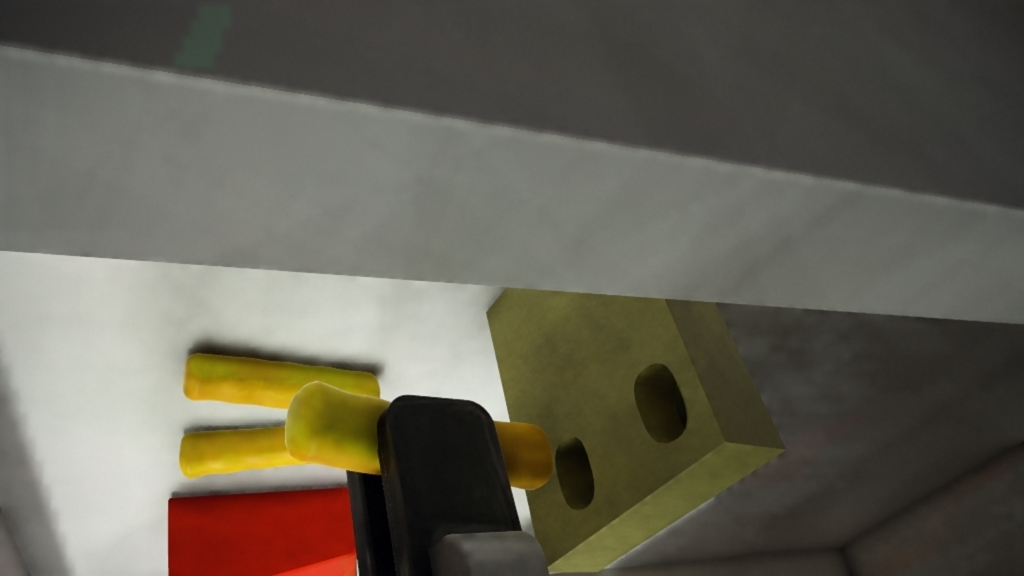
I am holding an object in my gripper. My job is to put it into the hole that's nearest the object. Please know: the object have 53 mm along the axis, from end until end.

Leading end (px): (543, 457)
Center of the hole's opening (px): (574, 473)
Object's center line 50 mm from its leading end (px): (312, 419)
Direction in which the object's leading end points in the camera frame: [0.82, 0.25, 0.51]
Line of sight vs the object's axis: 53.9°
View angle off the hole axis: 52.6°
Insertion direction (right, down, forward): [0.84, 0.19, 0.51]
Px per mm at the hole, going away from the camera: 2.8
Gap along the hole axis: 11.0 mm
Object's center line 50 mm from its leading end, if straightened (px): (307, 436)
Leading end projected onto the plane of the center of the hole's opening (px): (584, 461)
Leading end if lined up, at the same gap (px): (532, 469)
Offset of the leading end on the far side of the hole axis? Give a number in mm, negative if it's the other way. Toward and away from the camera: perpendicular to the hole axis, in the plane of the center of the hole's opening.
-3.5
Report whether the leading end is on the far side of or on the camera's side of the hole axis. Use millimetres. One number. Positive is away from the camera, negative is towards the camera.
-3.5
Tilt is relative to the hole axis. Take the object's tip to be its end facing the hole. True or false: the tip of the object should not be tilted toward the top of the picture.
False
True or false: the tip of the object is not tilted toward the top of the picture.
True
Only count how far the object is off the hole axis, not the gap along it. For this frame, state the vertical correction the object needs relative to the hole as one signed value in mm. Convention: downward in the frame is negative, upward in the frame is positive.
-2.7 mm
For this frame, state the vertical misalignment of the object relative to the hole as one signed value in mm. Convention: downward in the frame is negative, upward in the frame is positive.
+2.7 mm
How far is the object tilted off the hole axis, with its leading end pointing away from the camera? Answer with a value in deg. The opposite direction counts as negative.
1.3
